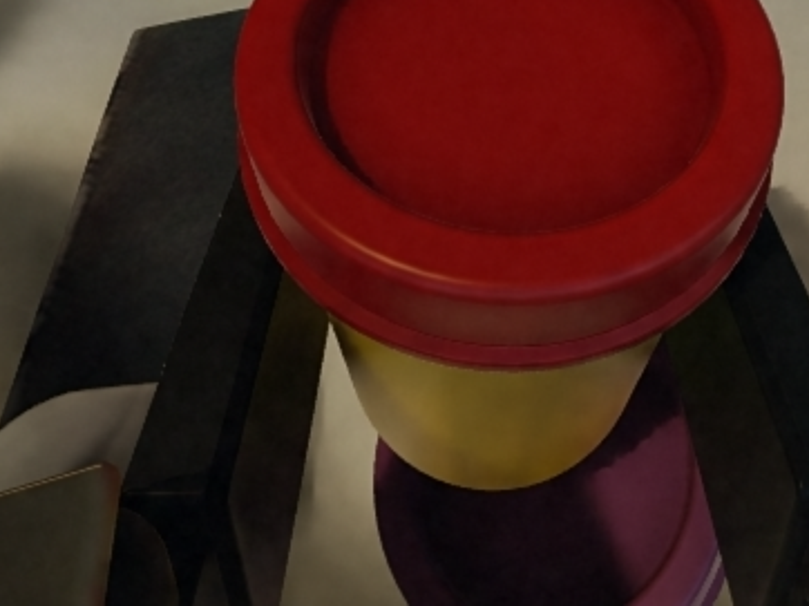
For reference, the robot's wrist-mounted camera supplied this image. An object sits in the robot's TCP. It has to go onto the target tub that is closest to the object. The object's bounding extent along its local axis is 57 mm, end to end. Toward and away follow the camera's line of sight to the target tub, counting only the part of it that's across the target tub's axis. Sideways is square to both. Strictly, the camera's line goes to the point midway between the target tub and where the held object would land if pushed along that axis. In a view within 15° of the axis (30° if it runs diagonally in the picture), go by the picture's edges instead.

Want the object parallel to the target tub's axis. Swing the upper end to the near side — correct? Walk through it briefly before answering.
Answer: Lower end at (494, 327)
50 mm back along its center line: (509, 84)
If it were straight, that would be at (366, 83)
The difference has a component of 59.5 px to the near side
At about 9.01 px/mm, that's 59.5 / 9.01 = 6.6 mm
Its upper end leans asin(6.6 / 50) = 8° that way, so its lower end points to the far side
Final answer: no

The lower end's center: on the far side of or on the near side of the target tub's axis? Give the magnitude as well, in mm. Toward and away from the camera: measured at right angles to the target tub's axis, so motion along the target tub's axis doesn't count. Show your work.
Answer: Lower end at (494, 327), target tub at (544, 445)
Gap along the axis ≈ 16.0 mm
Pushed straight on, it lands at (519, 375)
Its miss has a component of 72.8 px to the far side
Scale that way ≈ 7.7 px/mm
Offset = 72.8 / 7.7 = 9.5 mm
Final answer: far side, 9.5 mm

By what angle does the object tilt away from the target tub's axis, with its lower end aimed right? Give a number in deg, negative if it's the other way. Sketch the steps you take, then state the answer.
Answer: Lower end at (494, 327)
50 mm back along its center line: (509, 84)
If it were straight, that would be at (366, 83)
The difference has a component of 121.6 px right
At about 12.01 px/mm, that's 121.6 / 12.01 = 10.1 mm
Its upper end leans asin(10.1 / 50) = 12° that way, so its lower end points left
Final answer: -12
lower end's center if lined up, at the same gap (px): (520, 401)
